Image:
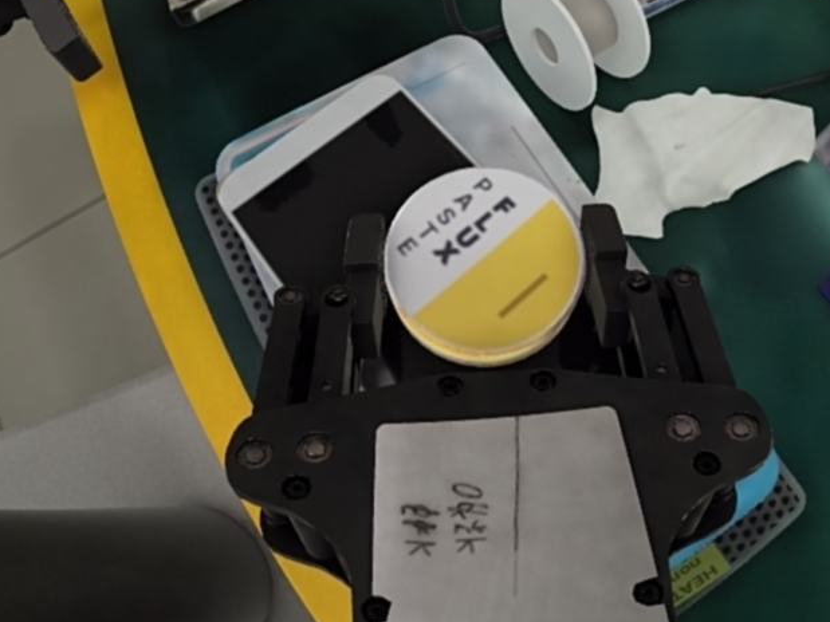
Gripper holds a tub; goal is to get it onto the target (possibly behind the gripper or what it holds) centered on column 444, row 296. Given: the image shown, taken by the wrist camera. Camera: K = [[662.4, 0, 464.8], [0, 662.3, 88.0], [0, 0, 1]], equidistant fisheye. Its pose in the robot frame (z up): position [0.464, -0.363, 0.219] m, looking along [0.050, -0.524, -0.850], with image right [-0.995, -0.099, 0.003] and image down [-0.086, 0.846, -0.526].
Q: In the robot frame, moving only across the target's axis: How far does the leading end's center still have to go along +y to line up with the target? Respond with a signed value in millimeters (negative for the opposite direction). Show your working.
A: Move right ≈ -10.3 mm, along [-1.00, -0.10, 0.00]
Move toward the bottom of the picture ≈ 4.5 mm, along [-0.10, 1.00, 0.00]
y: -10.3 × -0.1 + 4.5 × 1.0 = 5.5 mm
Answer: +5.5
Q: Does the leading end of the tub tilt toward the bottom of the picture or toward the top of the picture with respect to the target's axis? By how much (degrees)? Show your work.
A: Leading end at [484, 276]
10 mm back along its center line: [484, 263]
If it were straight, that would be at [485, 265]
The difference has a component of 1.5 px toward the top of the picture
At about 3.85 px/mm, that's 1.5 / 3.85 = 0.4 mm
Its tail end leans asin(0.4 / 10) = 2° that way, so its leading end points toward the bottom of the picture
Answer: 2° down
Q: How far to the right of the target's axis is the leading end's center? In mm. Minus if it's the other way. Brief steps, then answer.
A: Leading end at [484, 276], target at [444, 296]
Gap along the axis ≈ 3.8 mm
Pushed straight on, it lands at [483, 279]
Its miss has a component of 39.2 px right
Scale that way ≈ 3.79 px/mm
Offset = 39.2 / 3.79 = 10.3 mm
Answer: +10.3
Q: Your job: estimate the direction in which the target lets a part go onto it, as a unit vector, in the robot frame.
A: [0.00, 0.00, -1.00]
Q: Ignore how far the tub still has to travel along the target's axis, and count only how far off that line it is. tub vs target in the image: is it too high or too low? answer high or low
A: high
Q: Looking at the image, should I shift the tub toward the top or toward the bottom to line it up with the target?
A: Shift it toward the bottom of the image.
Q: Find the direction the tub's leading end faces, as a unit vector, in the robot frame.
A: [-0.02, 0.04, -1.00]
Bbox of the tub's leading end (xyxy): [391, 192, 577, 367]
